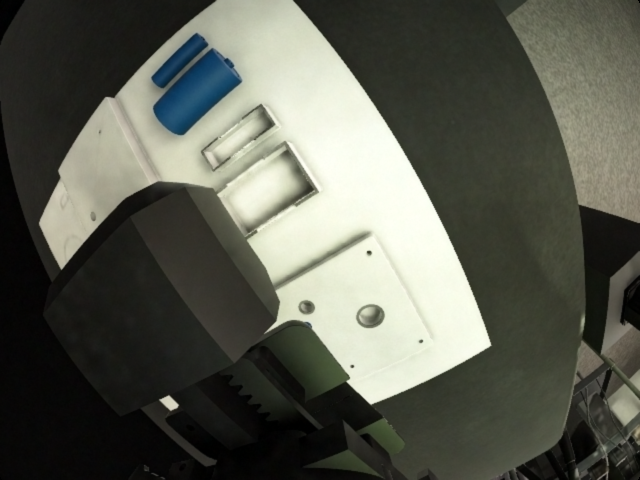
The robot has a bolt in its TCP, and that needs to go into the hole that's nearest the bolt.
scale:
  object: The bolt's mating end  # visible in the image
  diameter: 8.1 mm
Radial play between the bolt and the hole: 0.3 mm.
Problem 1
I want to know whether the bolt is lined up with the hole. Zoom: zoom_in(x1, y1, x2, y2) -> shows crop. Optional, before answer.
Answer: zoom_in(260, 270, 360, 370)
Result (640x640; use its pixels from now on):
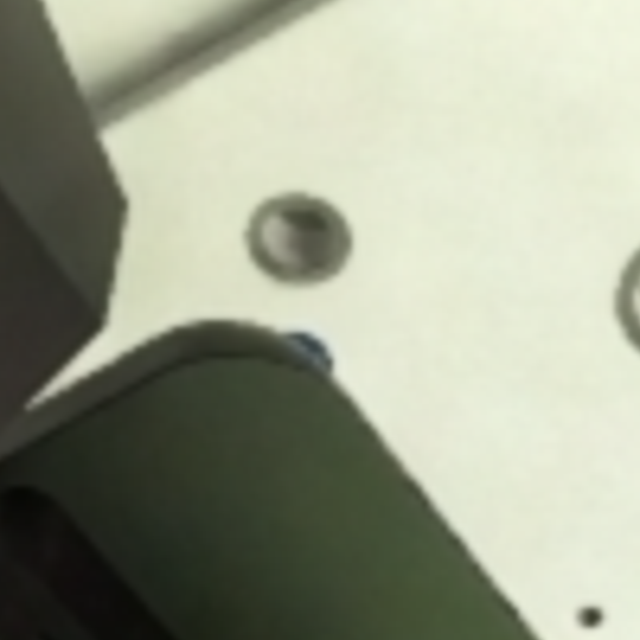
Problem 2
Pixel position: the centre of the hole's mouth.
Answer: (298, 240)
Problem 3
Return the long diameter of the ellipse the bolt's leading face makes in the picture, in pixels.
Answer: 79
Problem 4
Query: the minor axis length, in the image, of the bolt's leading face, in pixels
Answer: 63
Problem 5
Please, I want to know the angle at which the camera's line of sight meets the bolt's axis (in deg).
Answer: 35
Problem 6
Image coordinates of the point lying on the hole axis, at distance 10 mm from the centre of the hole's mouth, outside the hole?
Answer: (287, 283)
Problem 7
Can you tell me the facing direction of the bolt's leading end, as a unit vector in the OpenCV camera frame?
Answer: [0.11, -0.27, 0.96]
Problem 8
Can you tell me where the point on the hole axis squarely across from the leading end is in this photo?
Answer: (262, 384)
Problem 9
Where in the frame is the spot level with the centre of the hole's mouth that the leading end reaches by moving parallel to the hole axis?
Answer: (326, 220)
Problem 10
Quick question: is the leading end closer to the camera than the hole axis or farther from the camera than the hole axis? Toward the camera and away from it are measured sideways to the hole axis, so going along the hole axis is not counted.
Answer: closer
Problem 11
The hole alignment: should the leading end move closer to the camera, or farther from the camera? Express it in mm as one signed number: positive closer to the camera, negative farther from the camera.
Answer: -3.6
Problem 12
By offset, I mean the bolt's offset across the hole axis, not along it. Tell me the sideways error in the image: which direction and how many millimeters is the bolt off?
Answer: Right, 2.6 mm
